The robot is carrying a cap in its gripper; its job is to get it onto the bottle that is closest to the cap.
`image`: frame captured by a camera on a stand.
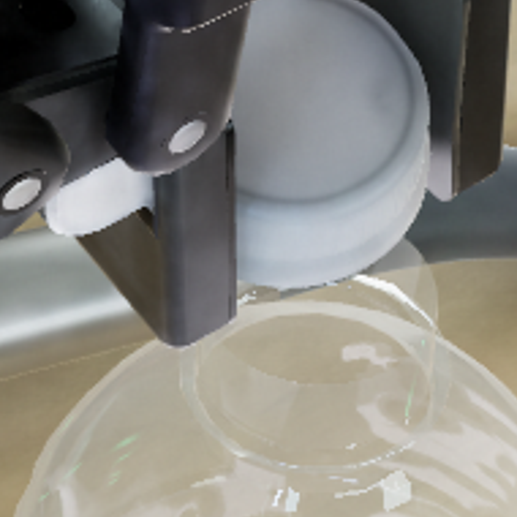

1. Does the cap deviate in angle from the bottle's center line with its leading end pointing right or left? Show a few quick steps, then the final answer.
Leading end at (282, 161)
10 mm back along its center line: (288, 109)
If it were straight, that would be at (286, 89)
The difference has a component of 3.4 px right
At about 10.44 px/mm, that's 3.4 / 10.44 = 0.3 mm
Its top leans asin(0.3 / 10) = 2° that way, so its leading end points left
Answer: Left

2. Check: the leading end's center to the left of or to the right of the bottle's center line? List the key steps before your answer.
Leading end at (282, 161), bottle at (314, 360)
Gap along the axis ≈ 28.3 mm
Pushed straight on, it lands at (272, 354)
Its miss has a component of 42.1 px left
Scale that way ≈ 9.94 px/mm
Offset = 42.1 / 9.94 = 4.2 mm
Answer: Left

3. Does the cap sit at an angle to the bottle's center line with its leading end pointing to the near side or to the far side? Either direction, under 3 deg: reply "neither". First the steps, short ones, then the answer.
Leading end at (282, 161)
10 mm back along its center line: (288, 109)
If it were straight, that would be at (286, 89)
The difference has a component of 17.4 px to the near side
At about 7.52 px/mm, that's 17.4 / 7.52 = 2.3 mm
Its top leans asin(2.3 / 10) = 13° that way, so its leading end points to the far side
Answer: Far side

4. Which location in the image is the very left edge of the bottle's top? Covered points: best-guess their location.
(176, 352)

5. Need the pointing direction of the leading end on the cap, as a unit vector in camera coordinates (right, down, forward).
[-0.10, 0.44, 0.89]

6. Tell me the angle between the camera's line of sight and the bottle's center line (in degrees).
42 deg
